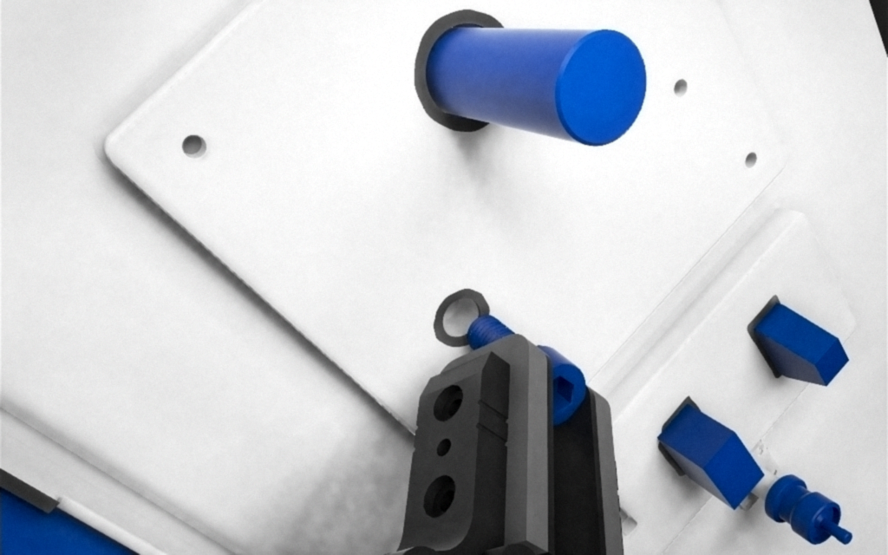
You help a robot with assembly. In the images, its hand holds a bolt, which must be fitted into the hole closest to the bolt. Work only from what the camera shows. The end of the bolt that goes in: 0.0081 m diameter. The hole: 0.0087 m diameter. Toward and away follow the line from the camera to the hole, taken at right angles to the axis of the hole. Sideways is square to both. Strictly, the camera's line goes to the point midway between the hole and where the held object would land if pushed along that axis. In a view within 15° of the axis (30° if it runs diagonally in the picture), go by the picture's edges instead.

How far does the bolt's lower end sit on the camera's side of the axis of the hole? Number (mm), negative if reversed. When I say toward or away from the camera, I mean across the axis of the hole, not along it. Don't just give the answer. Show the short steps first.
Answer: Leading end at [483, 332], hole at [462, 318]
Gap along the axis ≈ 1.1 mm
Pushed straight in, it lands at [481, 331]
Its miss has a component of 22.9 px away from the camera
Scale that way ≈ 3.89 px/mm
Offset = 22.9 / 3.89 = 5.9 mm
So: -5.9
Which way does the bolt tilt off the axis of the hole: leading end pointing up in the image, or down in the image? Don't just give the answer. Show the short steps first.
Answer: Leading end at [483, 332]
20 mm back along its center line: [532, 375]
If it were straight, that would be at [536, 370]
The difference has a component of 5.8 px down in the image
At about 5.36 px/mm, that's 5.8 / 5.36 = 1.1 mm
Its rear end leans asin(1.1 / 20) = 3° that way, so its leading end points up in the image
So: up
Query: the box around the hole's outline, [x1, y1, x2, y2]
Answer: [442, 298, 480, 338]
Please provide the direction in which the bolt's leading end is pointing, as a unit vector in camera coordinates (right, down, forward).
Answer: [-0.41, -0.33, 0.85]
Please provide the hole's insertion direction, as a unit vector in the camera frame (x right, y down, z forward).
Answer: [-0.45, -0.29, 0.85]
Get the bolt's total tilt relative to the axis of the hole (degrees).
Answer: 3
